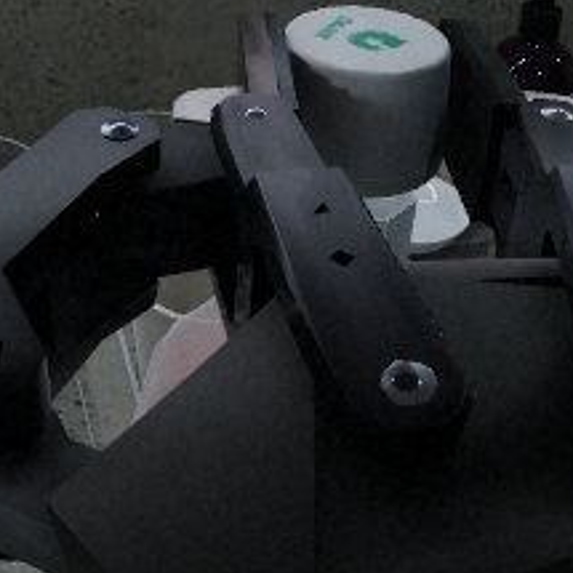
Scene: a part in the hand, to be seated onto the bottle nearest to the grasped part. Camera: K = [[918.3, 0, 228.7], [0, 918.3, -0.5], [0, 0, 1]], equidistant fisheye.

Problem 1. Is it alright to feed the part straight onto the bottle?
Not yet. Move the part 12.1 mm farther from the camera. Then guide it straight on.
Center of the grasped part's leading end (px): (354, 150)
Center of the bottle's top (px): (352, 186)
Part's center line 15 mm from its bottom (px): (362, 78)
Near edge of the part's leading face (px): (348, 199)
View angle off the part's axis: 59 degrees
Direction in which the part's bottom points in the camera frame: [-0.04, 0.92, 0.38]
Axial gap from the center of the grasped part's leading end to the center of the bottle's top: 15.6 mm
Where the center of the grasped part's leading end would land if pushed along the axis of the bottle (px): (346, 219)
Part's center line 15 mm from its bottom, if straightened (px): (362, 77)
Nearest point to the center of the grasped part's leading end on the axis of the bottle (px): (360, 120)
